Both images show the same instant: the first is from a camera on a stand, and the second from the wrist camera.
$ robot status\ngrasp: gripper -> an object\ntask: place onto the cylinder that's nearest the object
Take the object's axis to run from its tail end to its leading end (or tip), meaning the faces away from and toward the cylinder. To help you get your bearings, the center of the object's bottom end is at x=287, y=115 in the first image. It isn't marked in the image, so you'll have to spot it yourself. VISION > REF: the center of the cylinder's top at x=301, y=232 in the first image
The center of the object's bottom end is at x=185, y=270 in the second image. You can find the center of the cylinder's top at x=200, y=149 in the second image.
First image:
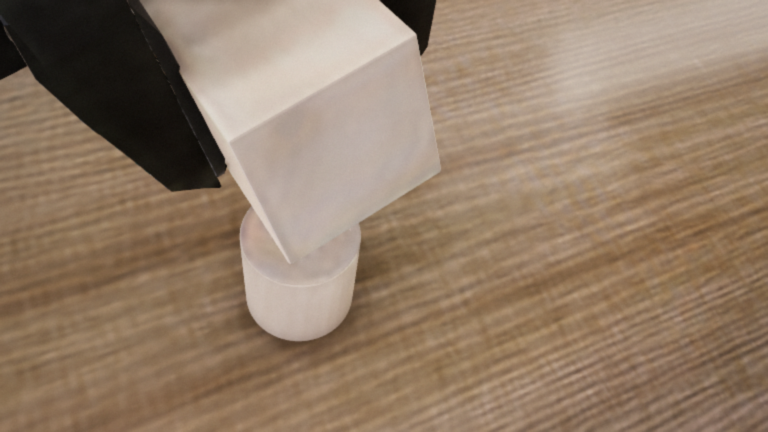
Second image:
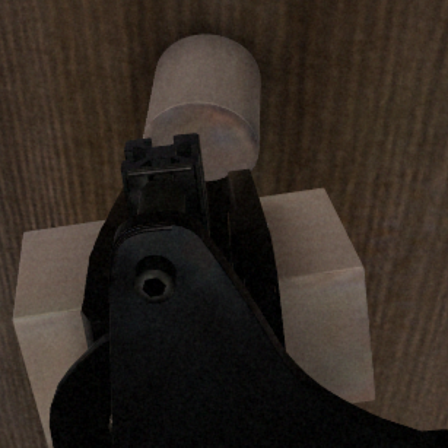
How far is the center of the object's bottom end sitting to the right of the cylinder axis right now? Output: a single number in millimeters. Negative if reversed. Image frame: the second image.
-0.4
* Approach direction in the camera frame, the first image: [-0.11, 0.56, 0.82]

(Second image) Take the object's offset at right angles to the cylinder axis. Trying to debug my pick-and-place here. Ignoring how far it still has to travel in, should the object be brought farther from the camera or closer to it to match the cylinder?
Farther

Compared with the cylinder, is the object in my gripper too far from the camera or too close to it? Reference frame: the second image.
It's too close to the camera.
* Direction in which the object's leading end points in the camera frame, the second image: [-0.07, -0.39, 0.92]
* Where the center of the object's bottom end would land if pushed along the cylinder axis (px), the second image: x=199, y=139
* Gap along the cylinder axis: 42.8 mm
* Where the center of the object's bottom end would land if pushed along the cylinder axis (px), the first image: x=288, y=237

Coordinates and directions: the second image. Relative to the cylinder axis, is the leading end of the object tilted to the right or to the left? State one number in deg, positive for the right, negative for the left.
-7.7
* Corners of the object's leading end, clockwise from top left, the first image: x=162, y=67, x=285, y=4, x=445, y=174, x=290, y=266
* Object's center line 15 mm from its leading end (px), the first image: x=263, y=53

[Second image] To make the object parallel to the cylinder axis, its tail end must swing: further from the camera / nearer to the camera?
Further

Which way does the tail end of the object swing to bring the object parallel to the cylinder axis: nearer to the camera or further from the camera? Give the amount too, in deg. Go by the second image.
14.3° further

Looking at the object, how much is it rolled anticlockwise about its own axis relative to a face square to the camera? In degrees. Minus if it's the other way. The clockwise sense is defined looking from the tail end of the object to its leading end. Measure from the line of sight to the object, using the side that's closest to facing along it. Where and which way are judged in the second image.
+0.9
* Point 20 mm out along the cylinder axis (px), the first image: x=302, y=182

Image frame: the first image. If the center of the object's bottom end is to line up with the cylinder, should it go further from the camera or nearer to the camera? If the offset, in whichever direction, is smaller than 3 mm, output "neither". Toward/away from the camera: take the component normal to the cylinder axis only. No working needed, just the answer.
neither
